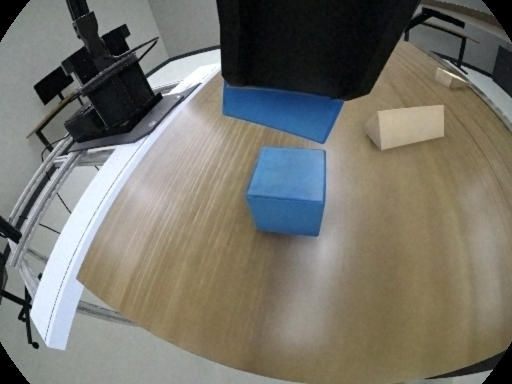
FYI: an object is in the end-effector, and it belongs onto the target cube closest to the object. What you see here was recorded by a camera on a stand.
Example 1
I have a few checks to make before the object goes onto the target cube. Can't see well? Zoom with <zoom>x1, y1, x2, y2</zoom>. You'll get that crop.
<zoom>170, 30, 400, 260</zoom>
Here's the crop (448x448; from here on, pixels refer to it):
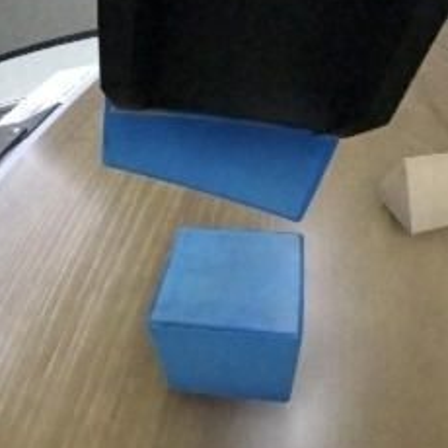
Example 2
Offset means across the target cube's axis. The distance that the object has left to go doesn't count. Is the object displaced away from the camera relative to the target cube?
No
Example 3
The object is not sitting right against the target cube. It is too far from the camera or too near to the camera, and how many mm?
Too near to the camera, by 1.5 mm.
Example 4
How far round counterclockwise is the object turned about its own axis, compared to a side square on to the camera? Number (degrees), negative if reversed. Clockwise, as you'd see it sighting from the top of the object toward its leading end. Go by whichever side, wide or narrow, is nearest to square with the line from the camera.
-2
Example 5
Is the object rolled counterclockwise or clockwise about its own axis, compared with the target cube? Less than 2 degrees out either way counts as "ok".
ok
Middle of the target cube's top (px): (231, 272)
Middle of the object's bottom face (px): (215, 145)
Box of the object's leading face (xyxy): [95, 95, 301, 226]
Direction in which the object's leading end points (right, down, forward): [-0.15, 0.59, 0.79]
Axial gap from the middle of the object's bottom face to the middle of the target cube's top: 30.6 mm
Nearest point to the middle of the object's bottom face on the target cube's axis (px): (217, 140)
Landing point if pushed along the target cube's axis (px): (230, 278)
